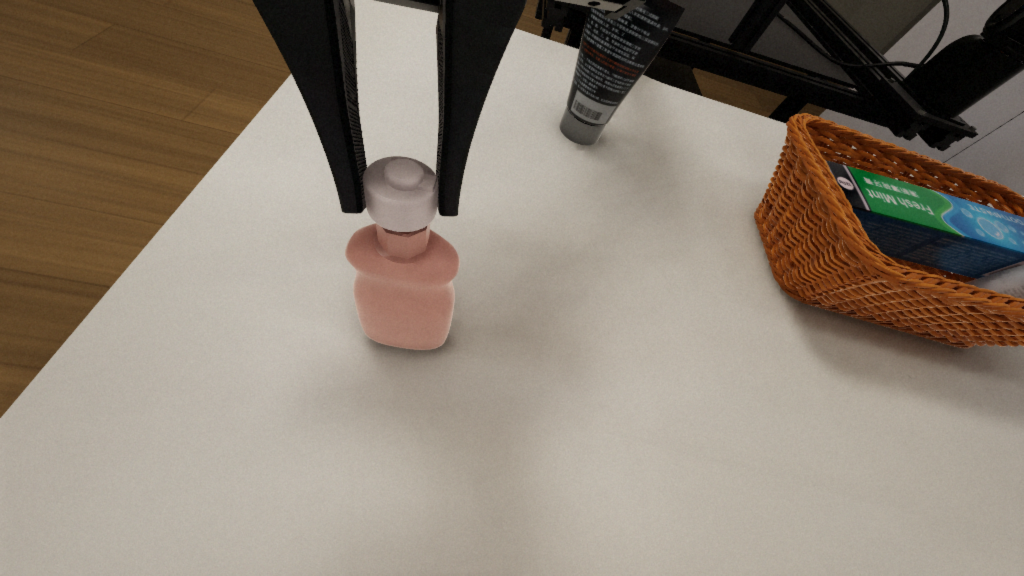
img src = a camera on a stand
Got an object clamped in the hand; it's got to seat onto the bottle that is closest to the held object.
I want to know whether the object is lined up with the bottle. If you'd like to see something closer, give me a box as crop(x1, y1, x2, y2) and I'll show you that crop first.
crop(310, 140, 440, 270)
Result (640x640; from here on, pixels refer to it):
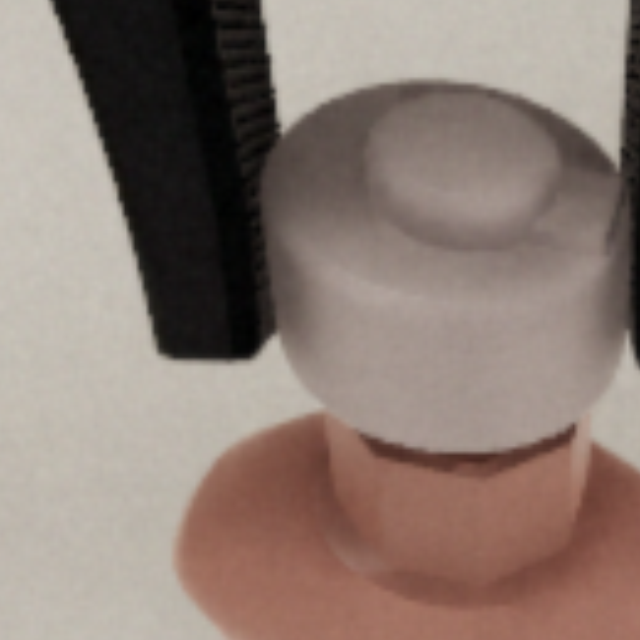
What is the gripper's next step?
Tilt the object's rear end 3° closer to the camera, pivoting on its lower end. Shift the object 0.003 m closer to the camera. Then push it straight on.
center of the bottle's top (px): x=460, y=377
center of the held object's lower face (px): x=456, y=338
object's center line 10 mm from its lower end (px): x=452, y=237
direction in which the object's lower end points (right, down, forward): [-0.23, 0.55, 0.80]
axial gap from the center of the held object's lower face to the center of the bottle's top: 0.001 m
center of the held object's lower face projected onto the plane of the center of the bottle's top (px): x=456, y=346
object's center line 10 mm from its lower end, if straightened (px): x=453, y=242
